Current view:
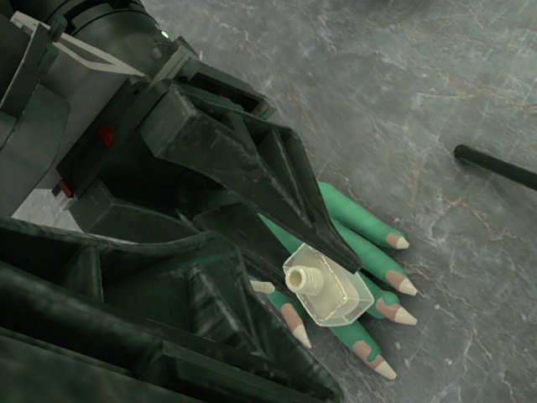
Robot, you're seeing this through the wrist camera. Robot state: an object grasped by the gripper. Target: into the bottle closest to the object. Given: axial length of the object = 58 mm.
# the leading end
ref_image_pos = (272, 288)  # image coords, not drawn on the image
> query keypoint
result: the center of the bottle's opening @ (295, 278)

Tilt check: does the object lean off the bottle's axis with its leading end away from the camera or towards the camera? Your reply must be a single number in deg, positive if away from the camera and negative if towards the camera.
1.4
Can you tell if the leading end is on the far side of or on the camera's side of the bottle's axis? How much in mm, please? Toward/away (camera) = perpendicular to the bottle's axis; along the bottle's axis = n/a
3.0 mm to the far side
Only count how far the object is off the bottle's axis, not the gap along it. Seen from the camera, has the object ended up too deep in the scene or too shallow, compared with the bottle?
Too deep
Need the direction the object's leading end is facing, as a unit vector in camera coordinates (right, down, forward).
[0.57, 0.23, 0.79]
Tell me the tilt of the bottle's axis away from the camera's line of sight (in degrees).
33.9
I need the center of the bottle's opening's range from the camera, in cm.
21.4 cm
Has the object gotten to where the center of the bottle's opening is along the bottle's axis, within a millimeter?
no
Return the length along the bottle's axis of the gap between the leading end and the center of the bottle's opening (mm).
10.5
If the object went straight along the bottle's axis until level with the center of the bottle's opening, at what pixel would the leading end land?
(286, 291)
